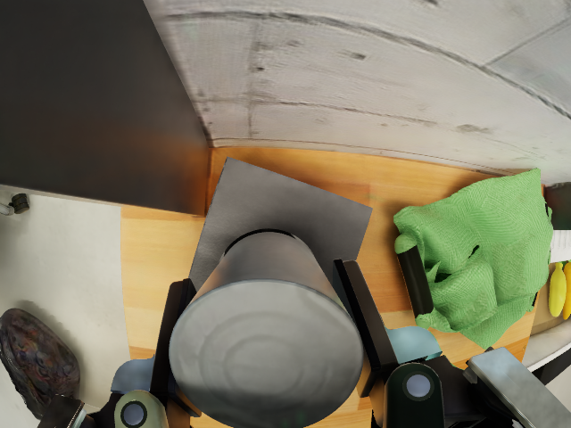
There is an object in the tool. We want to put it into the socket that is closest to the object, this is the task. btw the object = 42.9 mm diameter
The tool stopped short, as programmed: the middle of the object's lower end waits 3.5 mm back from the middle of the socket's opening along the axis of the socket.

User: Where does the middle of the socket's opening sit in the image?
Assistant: (268, 280)

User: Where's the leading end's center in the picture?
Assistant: (269, 282)

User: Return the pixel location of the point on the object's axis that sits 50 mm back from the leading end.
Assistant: (266, 345)

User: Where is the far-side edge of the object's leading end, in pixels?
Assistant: (281, 326)

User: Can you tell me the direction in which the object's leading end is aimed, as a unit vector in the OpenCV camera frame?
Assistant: [-0.04, -0.08, 1.00]

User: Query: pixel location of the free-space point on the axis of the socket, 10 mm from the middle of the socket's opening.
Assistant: (269, 287)

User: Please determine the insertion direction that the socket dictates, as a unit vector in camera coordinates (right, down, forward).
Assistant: [-0.13, -0.02, 0.99]

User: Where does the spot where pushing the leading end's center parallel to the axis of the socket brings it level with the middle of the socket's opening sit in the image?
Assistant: (268, 280)

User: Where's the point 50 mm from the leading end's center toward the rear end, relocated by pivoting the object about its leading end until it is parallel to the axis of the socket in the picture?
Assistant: (283, 334)

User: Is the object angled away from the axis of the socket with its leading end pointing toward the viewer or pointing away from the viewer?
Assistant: Toward

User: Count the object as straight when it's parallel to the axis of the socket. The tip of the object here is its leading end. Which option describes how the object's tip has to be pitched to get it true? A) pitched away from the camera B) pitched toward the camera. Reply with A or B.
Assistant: A

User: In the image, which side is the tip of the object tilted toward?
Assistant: Right

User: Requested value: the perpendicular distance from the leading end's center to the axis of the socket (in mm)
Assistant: 0.2 mm
